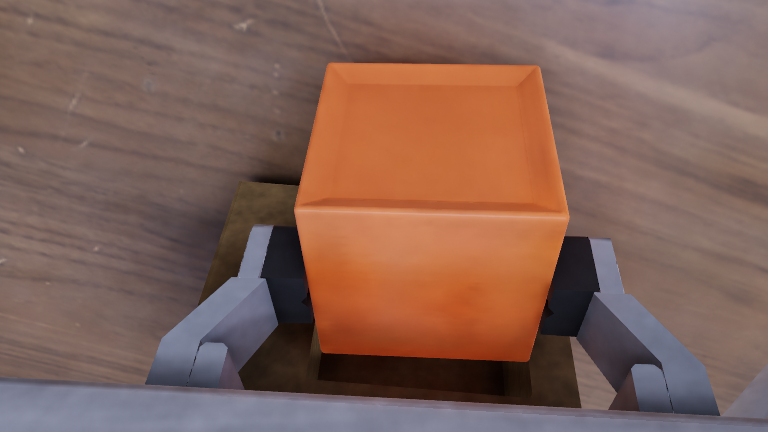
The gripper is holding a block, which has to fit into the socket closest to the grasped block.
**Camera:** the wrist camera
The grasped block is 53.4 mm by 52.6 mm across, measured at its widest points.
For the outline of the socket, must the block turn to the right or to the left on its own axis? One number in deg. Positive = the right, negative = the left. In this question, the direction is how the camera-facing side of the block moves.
0
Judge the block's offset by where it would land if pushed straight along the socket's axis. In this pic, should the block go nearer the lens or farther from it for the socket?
Nearer
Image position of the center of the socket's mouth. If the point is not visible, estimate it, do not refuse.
(421, 297)
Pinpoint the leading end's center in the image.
(425, 277)
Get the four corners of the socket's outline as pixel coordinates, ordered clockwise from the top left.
(332, 216), (514, 231), (532, 398), (305, 378)
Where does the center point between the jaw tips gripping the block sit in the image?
(427, 243)
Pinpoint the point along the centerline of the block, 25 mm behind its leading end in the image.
(428, 217)
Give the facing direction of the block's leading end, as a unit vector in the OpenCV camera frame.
[0.03, 0.69, 0.73]
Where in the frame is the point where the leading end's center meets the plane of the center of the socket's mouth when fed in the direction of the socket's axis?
(423, 288)
